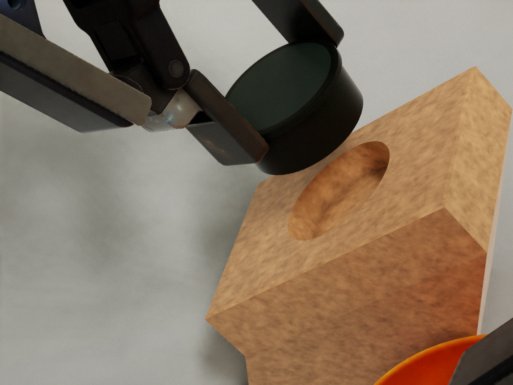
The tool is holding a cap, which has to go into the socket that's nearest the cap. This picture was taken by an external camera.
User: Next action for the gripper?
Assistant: Tilt the cap's back end 6° left and 11° away from the camera, pivoting on its leading end. Shift the cap 7.2 mm left and 13.0 mm towards the camera. Then slide it straight in.

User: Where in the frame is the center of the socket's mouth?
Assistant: (337, 190)

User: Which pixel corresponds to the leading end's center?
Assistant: (307, 127)

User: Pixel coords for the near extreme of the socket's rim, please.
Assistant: (356, 210)

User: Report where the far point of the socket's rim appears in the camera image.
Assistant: (320, 171)

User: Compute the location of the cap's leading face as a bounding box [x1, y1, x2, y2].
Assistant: [252, 81, 363, 175]

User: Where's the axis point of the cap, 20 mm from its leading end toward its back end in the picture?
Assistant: (276, 86)

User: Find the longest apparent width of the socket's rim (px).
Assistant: 132 px

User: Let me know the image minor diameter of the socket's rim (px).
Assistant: 53 px

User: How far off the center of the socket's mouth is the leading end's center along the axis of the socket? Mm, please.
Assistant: 18.7 mm

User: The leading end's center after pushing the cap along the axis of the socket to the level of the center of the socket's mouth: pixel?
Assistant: (342, 164)
